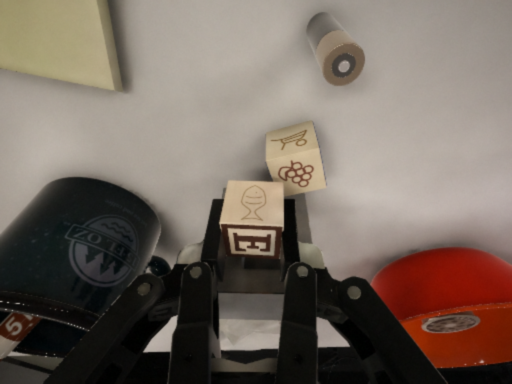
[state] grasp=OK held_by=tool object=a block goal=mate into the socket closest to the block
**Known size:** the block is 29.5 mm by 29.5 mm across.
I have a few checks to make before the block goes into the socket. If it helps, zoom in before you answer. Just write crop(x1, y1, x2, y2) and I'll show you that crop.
crop(190, 160, 340, 310)
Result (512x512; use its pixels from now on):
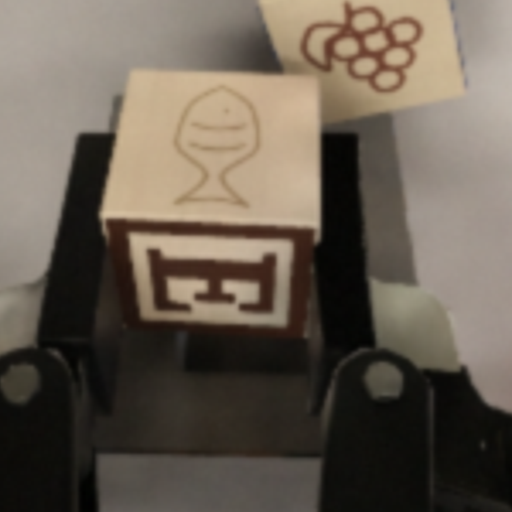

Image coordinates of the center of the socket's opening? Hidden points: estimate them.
(267, 293)

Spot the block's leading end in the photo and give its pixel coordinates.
(220, 257)

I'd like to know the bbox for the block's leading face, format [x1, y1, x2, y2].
[120, 185, 309, 341]

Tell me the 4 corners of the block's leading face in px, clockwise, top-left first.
(144, 185), (308, 192), (309, 341), (120, 331)

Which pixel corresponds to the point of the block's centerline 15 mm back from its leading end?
(219, 202)

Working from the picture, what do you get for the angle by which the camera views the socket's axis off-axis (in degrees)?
33.8

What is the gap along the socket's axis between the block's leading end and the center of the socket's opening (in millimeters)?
11

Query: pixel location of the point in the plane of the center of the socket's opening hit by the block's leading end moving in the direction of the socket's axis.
(222, 296)

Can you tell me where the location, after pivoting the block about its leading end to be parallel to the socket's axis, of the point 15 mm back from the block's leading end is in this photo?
(217, 200)

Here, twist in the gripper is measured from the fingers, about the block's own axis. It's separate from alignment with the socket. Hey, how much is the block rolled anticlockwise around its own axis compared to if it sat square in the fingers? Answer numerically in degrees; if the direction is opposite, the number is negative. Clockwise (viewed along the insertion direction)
-1.8

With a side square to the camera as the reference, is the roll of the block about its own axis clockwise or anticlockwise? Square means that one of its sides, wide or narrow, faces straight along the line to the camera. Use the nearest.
clockwise

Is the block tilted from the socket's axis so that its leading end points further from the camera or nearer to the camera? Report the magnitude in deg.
1.3° further
